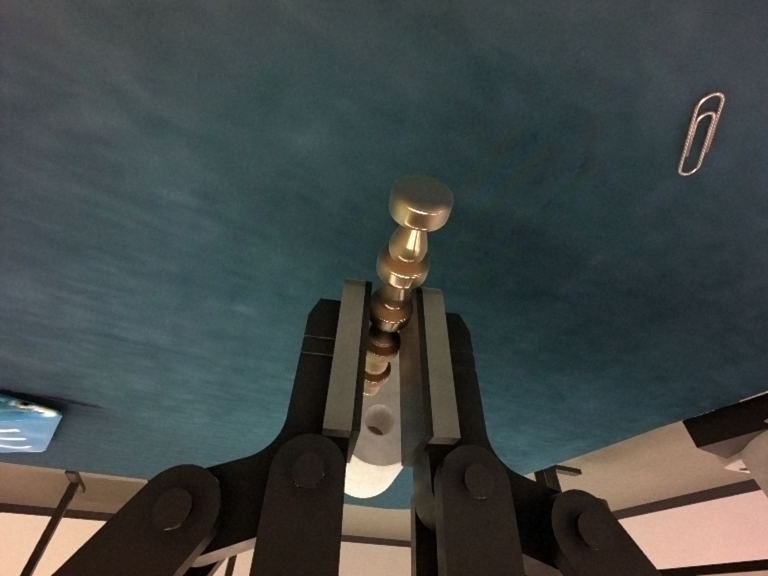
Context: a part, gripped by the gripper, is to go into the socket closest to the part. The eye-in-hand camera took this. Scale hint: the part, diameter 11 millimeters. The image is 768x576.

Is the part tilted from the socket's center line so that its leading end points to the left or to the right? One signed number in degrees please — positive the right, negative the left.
1
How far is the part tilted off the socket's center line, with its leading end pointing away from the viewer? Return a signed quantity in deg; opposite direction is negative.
3
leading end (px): (367, 387)
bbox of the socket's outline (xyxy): [364, 404, 395, 435]
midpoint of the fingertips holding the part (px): (386, 326)
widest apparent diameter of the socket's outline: 32 px
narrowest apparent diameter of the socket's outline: 30 px
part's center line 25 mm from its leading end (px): (378, 351)
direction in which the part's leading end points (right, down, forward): [-0.16, 0.63, 0.76]
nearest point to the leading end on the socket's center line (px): (391, 393)
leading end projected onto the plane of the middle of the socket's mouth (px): (358, 414)
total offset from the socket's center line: 8 mm
